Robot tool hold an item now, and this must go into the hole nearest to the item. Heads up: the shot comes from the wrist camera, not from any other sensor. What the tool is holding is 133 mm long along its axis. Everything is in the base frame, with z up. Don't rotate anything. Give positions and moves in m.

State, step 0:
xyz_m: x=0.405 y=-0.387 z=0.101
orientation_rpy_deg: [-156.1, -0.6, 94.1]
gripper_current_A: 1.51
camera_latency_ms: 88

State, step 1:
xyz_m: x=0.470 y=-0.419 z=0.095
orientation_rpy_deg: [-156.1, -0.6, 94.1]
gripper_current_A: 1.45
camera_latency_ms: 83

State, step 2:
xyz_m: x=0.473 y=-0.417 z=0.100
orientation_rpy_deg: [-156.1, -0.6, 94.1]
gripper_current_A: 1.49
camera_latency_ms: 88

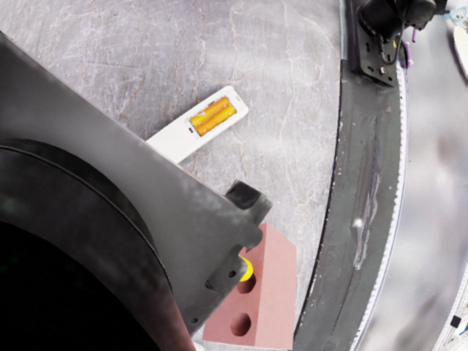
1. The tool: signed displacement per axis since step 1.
x=0.003 y=0.002 z=0.005
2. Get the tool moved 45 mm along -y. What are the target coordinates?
x=0.473 y=-0.462 z=0.100
